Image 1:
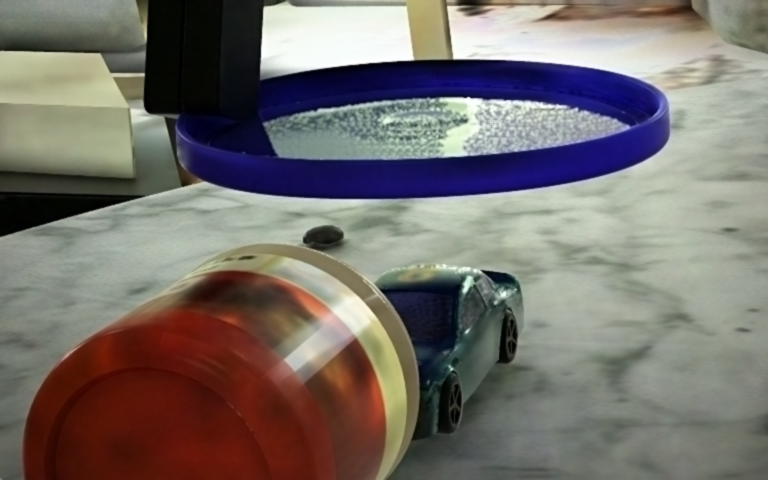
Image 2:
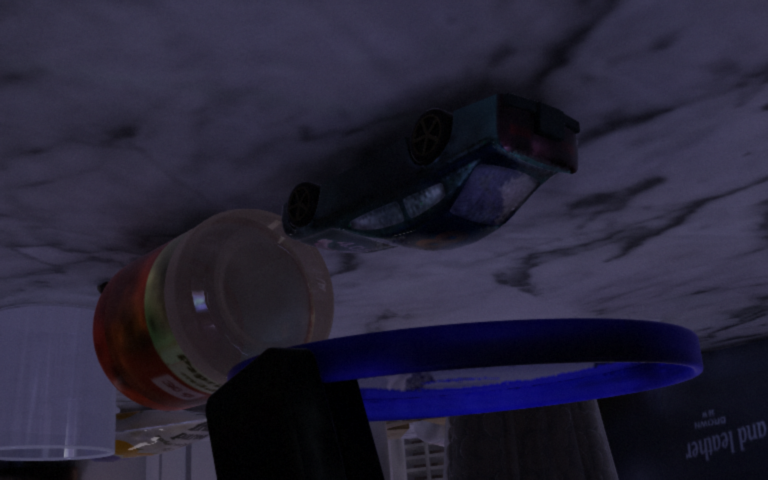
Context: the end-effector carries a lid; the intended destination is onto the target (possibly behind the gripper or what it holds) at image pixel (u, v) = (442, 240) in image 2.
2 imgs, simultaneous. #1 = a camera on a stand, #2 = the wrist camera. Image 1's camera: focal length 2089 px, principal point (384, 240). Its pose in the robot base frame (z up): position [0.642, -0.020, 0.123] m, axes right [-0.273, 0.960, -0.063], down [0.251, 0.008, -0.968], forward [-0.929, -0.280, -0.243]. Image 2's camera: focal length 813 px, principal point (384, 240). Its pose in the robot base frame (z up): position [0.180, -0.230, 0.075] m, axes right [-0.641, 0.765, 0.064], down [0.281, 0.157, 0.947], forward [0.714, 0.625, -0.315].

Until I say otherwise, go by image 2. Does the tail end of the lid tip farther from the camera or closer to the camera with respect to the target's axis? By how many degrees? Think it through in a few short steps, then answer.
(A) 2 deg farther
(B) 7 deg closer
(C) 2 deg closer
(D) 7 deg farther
If it were straight, the lid would be seen about 80° from end-on
It's seen about 82° from end-on
Its tail end leans 82 - 80 = 2° farther from the camera, so its leading end points closer to the camera
Final answer: A
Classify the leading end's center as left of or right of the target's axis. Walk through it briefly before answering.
Leading end at (457, 360), target at (442, 240)
Gap along the axis ≈ 23.9 mm
Pushed straight on, it lands at (446, 242)
Its miss has a component of 3.8 px right
Scale that way ≈ 4.99 px/mm
Offset = 3.8 / 4.99 = 0.8 mm
Final answer: Right
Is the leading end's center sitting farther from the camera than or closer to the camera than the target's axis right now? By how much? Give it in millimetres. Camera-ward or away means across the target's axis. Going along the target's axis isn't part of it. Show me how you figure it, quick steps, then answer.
Image 2: leading end at (457, 360), target at (442, 240)
Image 1: leading end at (423, 144), target at (422, 272)
Let g be the gap along the axis, d the offset away from image 2's camera, and s the offset to the right in image 2
s ≈ 0.8 mm
In image 2 it looks 23.2 mm out along the axis: 0.95 g + 0.31 d = 23.2
In image 1 it looks 22.8 mm out along the axis: 0.97 g - 0.22 d + 0.13 s = 22.8
Solving: g = 23.8 mm, d = 1.8 mm
Final answer: 1.8 mm farther
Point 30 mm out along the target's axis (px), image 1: (413, 110)
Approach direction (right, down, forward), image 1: [0.06, 0.97, 0.24]
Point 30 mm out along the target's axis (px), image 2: (456, 391)
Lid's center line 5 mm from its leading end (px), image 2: (460, 386)
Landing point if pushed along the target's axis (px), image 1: (430, 273)
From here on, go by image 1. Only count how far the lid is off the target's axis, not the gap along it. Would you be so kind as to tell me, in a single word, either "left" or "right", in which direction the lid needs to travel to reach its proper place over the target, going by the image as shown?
left
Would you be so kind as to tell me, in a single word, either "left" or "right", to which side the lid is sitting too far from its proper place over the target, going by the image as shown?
right
